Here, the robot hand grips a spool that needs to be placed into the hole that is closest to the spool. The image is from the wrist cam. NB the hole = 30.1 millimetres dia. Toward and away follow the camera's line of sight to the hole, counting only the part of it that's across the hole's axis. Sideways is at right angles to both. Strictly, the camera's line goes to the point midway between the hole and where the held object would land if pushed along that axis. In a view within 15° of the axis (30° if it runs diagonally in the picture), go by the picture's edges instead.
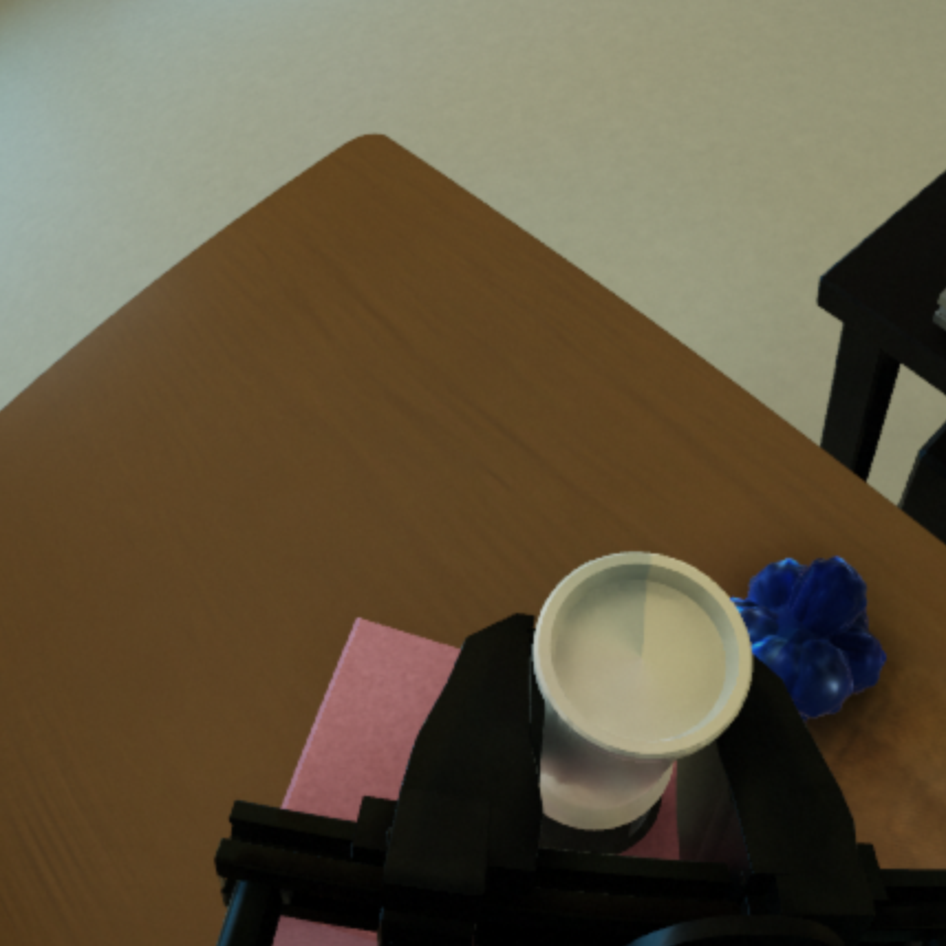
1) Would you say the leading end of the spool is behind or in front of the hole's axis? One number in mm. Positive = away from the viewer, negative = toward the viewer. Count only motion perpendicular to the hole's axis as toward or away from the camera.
1
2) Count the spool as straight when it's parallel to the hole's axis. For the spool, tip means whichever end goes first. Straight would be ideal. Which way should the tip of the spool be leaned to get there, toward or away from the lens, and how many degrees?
Toward the lens, 15°
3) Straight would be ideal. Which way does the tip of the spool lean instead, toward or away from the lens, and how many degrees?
Away from the lens, 15°
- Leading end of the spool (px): (591, 750)
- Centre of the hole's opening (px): (576, 777)
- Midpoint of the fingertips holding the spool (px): (610, 694)
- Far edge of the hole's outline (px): (606, 719)
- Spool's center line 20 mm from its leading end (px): (609, 717)
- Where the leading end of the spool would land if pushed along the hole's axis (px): (578, 776)
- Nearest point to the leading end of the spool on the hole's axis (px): (589, 751)
